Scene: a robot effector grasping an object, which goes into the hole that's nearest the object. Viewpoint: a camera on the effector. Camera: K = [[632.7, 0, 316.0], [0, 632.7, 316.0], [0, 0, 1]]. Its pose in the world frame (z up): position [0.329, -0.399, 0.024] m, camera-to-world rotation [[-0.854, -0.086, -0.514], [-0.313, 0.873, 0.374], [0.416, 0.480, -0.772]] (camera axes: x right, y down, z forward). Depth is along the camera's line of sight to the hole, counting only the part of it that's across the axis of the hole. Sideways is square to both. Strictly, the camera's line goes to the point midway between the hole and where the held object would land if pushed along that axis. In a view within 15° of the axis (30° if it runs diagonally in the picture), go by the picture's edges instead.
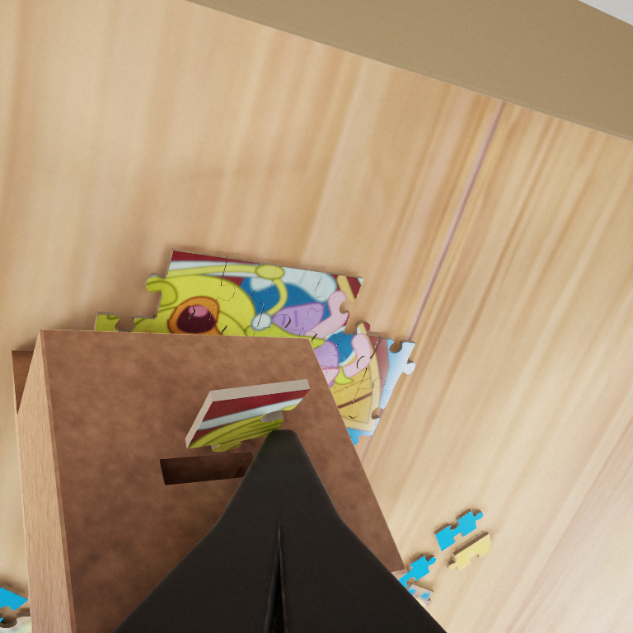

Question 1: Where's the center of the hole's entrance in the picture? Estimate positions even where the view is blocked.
(210, 467)
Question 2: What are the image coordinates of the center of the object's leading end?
(223, 446)
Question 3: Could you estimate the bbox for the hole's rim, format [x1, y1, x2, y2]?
[159, 452, 258, 485]
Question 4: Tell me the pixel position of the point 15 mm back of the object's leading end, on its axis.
(244, 415)
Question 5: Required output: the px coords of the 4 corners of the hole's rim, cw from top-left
(159, 459), (251, 452), (258, 475), (164, 485)
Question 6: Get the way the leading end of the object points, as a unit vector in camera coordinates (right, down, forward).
[-0.34, 0.49, 0.80]
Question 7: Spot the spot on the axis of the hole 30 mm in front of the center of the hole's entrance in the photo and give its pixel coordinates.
(274, 368)
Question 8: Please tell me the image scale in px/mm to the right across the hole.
5.4
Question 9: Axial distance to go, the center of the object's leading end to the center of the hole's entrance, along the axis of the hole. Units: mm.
7.4 mm
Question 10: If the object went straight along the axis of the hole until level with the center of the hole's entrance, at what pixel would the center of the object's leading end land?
(209, 468)
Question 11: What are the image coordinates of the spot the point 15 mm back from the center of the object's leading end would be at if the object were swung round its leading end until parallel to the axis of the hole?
(254, 397)
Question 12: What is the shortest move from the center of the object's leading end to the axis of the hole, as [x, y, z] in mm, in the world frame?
[-0.2, 0.0, -0.1]
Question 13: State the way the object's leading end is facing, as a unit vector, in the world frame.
[-0.16, 0.84, -0.52]
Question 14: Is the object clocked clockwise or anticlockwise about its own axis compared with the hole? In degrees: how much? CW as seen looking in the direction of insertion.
Anticlockwise, 1°
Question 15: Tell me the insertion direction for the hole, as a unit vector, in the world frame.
[0.00, 0.94, -0.33]
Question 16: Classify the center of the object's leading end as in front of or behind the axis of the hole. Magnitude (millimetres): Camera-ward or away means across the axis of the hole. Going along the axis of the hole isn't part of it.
In front, 0.2 mm
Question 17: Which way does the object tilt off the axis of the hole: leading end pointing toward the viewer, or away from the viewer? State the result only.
Away
